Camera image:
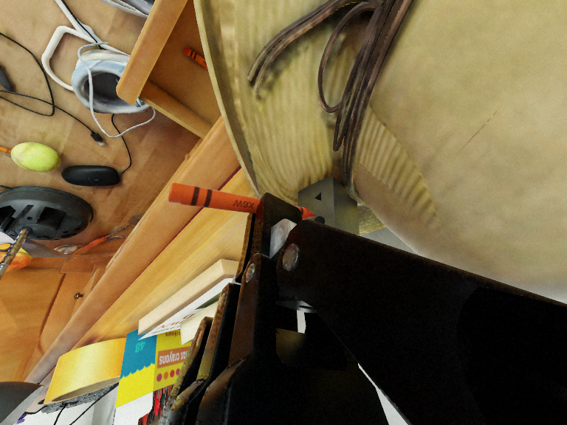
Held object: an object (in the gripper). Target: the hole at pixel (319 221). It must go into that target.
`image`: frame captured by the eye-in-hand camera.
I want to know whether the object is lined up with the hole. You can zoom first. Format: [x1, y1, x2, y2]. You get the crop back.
[270, 160, 370, 260]
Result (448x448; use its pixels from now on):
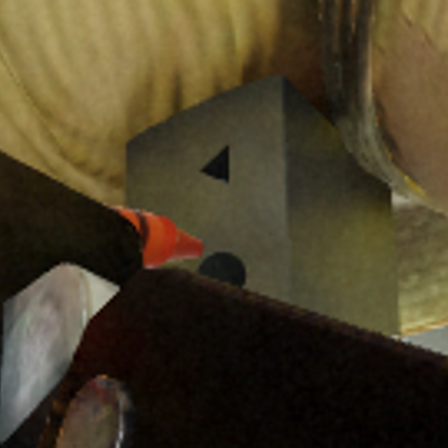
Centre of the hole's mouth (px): [220, 276]
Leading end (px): [199, 248]
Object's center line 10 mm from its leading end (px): [154, 241]
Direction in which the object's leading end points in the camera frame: [0.74, 0.11, 0.67]
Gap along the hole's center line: 13.6 mm
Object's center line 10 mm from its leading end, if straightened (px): [153, 237]
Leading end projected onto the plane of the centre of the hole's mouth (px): [253, 262]

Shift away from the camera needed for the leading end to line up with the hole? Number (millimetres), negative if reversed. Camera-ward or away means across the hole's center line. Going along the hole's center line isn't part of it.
5.7

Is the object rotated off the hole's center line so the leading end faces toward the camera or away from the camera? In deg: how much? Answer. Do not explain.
Away, 2°

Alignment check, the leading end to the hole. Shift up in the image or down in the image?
Down

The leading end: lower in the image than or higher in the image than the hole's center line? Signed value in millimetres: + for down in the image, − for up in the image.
-3.5
